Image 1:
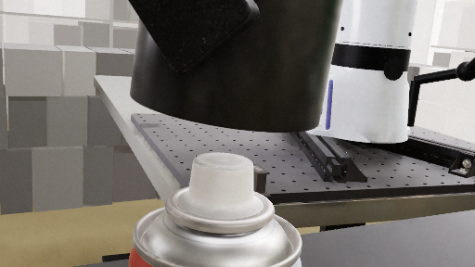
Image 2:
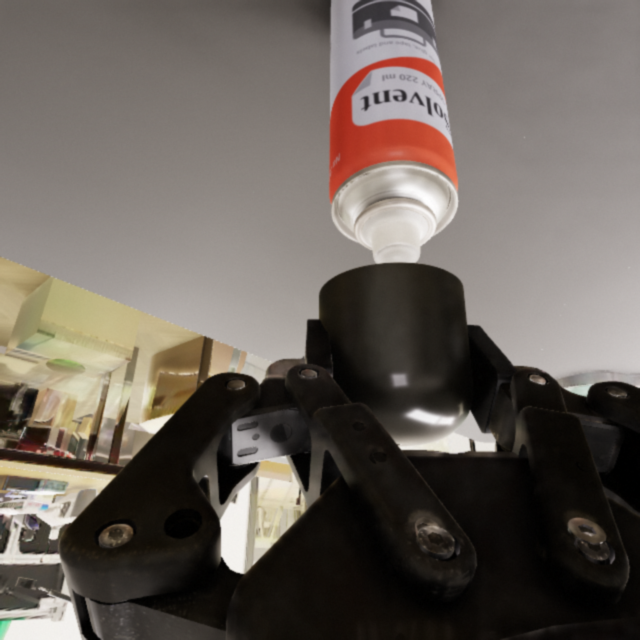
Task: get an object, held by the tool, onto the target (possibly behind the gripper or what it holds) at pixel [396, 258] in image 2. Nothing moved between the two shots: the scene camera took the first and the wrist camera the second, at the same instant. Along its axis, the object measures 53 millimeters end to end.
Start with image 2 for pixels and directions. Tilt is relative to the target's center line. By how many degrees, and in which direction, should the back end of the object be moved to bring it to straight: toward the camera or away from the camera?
5°, toward the camera
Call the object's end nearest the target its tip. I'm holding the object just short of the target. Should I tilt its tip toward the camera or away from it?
Away from the camera.
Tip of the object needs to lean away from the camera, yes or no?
Yes
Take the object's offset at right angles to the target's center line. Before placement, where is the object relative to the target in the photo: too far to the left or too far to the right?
It's too far to the left.
